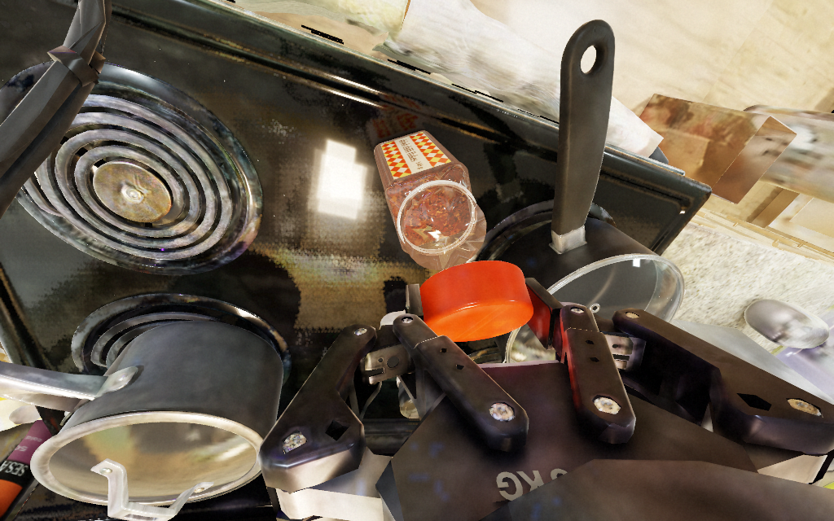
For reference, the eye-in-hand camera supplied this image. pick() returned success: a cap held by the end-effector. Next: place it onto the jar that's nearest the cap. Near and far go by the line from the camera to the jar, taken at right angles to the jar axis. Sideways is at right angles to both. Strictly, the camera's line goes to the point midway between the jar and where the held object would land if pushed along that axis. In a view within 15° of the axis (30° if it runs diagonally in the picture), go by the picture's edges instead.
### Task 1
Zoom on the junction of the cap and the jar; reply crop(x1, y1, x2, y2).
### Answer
crop(330, 150, 550, 370)
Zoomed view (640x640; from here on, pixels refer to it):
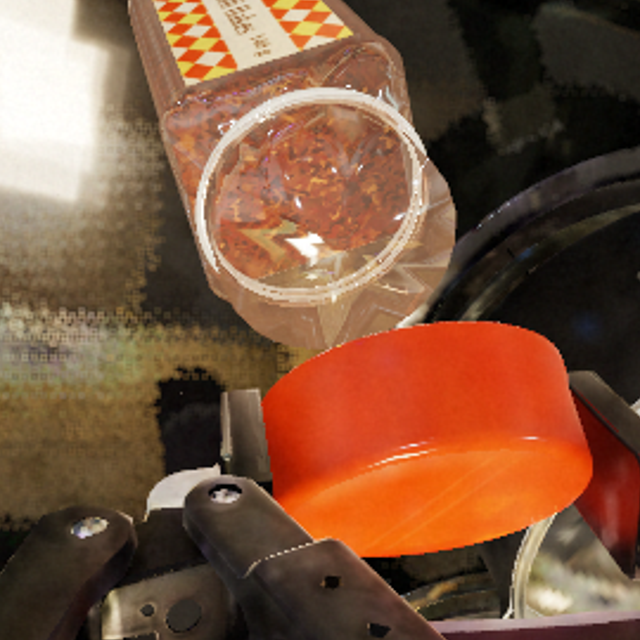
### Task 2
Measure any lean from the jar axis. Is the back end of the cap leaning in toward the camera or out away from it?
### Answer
away
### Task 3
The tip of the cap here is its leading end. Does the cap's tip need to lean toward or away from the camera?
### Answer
It needs to lean away from the camera.
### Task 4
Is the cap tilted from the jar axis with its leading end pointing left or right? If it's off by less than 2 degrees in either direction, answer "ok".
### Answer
Right
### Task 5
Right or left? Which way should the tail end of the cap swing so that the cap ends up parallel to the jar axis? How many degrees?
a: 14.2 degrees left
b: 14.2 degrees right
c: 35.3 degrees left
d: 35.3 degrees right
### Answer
b
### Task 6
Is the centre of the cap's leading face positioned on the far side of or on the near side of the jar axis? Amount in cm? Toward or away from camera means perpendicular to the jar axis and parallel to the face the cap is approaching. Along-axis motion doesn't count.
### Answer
Far side, 1.49 cm
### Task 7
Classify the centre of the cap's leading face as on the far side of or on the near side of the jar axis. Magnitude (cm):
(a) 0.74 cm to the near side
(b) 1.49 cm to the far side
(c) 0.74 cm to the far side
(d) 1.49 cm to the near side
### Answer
b
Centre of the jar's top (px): (340, 250)
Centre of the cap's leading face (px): (407, 399)
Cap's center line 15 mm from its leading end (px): (424, 474)
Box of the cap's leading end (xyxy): [257, 318, 562, 460]
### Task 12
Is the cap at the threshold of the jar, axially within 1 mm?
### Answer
No
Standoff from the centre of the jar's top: 3.24 cm
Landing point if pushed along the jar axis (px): (358, 305)
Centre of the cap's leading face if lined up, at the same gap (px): (389, 339)
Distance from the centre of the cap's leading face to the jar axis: 1.51 cm
